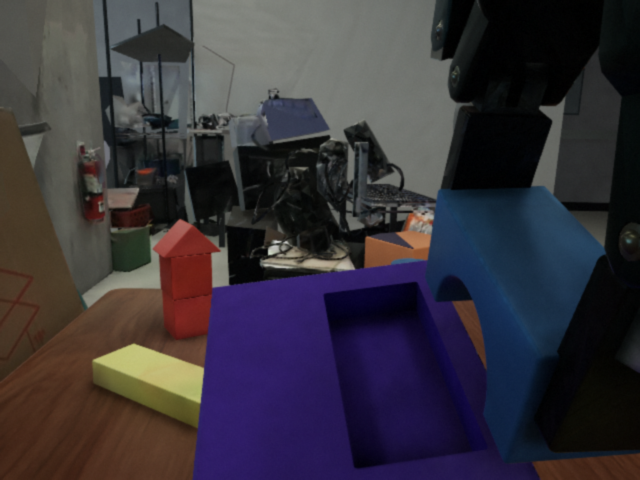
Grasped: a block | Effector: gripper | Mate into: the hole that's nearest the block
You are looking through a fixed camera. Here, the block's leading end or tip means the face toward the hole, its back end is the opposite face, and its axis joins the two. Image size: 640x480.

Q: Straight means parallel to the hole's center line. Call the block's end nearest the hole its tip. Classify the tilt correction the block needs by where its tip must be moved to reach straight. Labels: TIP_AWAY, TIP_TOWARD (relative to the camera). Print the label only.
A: TIP_AWAY
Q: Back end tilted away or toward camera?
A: away
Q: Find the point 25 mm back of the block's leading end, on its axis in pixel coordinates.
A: (538, 266)
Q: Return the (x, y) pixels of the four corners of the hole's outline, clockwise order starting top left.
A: (323, 293), (417, 281), (489, 449), (354, 468)
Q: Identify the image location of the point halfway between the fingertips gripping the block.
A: (511, 330)
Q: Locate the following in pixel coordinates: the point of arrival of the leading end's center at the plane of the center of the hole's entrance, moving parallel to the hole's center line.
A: (509, 376)
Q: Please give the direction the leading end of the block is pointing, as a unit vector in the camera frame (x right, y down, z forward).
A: [-0.01, 0.84, 0.55]
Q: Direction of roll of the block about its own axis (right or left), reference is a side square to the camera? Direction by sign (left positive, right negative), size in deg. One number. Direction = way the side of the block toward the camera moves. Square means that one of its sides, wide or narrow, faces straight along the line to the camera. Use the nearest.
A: -33
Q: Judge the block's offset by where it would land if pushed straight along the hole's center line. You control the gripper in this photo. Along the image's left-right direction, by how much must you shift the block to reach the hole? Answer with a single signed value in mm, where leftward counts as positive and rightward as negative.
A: +30.1 mm
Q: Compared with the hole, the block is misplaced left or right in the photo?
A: Right
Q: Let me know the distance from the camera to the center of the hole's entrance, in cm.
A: 14.7 cm
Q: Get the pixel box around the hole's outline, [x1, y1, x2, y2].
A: [323, 281, 489, 468]
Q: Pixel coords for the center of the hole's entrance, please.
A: (391, 357)
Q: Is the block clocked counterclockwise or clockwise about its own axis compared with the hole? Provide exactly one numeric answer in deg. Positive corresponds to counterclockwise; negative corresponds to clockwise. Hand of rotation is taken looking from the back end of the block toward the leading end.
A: -1
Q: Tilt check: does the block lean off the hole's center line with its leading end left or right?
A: left
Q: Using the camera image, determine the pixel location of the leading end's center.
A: (513, 349)
